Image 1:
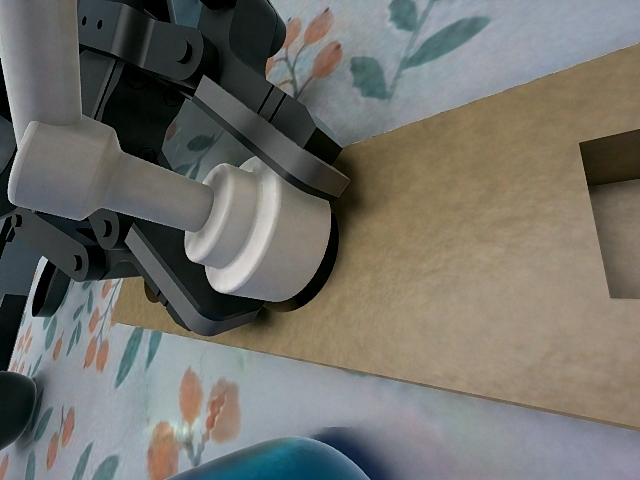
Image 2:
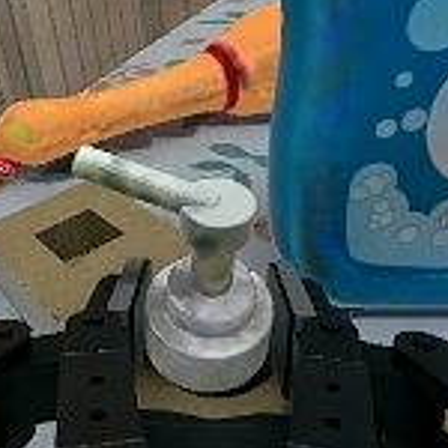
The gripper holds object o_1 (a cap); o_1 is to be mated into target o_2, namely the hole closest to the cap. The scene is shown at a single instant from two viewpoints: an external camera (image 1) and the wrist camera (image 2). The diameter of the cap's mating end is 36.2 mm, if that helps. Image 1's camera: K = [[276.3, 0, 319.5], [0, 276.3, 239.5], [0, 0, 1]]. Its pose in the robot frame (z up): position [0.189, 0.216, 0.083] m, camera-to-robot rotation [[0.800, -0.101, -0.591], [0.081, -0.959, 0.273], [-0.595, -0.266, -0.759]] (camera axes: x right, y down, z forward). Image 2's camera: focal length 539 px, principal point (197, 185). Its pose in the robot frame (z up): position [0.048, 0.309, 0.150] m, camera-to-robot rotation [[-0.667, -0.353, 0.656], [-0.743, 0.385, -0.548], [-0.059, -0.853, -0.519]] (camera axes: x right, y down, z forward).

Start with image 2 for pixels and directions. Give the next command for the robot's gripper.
Tilt the cap's tail end 6° left and 8° to the far side, pivoting on its leading end. Move the cap 3.4 mm right and 0.7 mm to the near side. Then push it straight in.
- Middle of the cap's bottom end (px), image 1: (287, 238)
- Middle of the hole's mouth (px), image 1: (286, 248)
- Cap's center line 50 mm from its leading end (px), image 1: (54, 161)
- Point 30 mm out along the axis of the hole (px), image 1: (192, 215)
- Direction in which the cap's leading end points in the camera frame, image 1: [0.72, 0.26, 0.65]
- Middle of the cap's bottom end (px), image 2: (206, 336)
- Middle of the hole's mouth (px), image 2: (218, 344)
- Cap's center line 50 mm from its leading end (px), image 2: (217, 209)
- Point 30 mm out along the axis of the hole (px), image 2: (214, 266)
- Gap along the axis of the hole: 3.0 mm
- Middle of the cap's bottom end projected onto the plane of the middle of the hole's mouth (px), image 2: (207, 343)
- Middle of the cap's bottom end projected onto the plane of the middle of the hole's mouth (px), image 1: (294, 240)
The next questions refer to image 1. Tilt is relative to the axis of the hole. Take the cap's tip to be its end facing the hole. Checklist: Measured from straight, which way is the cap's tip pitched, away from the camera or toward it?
The tip is pitched 9° toward the camera.
